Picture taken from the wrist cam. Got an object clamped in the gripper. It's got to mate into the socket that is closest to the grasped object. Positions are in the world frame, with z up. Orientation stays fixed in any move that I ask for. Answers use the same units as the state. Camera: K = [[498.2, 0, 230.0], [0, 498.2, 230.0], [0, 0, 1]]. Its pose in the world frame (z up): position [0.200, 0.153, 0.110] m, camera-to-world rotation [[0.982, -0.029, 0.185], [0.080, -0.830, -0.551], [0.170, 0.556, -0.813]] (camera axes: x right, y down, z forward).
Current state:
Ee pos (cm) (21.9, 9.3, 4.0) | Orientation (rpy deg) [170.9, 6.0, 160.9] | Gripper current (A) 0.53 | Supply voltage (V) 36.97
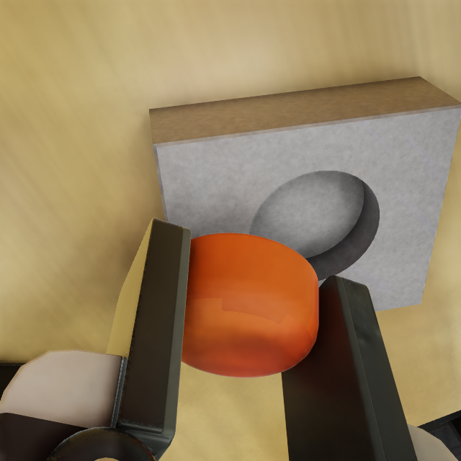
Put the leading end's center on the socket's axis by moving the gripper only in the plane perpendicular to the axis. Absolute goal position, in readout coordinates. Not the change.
(24.1, 9.1, 4.0)

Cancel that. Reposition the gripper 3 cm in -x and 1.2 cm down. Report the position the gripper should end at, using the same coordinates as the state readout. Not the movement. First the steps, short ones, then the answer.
Now at (21.9, 9.3, 4.0)
Move by (-3.0, 0.0, -1.2)
x: 21.9 - 3.0 = 18.9
y: 9.3 + 0.0 = 9.3
z: 4.0 - 1.2 = 2.8
So: (18.9, 9.3, 2.8)
